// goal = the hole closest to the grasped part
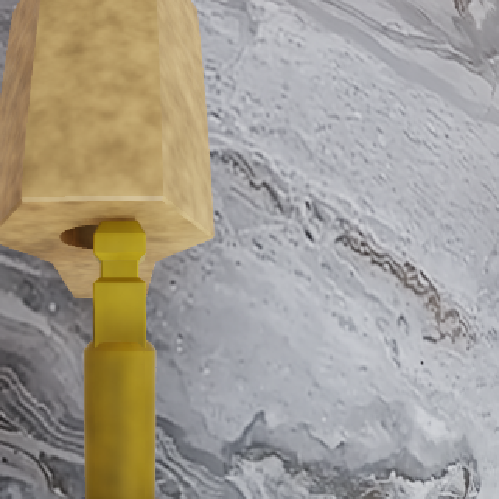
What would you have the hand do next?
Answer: Tilt the grasped part's rear end 7° toward the camera, pivoting on its leading end. Move the grasped part 3.8 mm left and 10.3 mm away from the camera. Then slide it straight in.
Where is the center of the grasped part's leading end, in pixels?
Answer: (119, 224)
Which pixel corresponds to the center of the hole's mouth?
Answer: (98, 237)
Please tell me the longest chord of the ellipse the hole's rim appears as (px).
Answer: 78 px
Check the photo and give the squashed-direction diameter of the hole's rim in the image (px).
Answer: 24 px
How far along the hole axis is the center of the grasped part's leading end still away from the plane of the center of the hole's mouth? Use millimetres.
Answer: 0.9 mm
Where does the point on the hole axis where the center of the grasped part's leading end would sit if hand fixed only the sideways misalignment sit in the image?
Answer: (98, 242)
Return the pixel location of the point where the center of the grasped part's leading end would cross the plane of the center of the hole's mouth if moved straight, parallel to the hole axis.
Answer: (119, 219)
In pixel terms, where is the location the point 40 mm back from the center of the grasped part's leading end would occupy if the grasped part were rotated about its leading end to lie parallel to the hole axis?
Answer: (119, 466)
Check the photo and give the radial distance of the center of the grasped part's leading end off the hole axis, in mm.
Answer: 11.0 mm
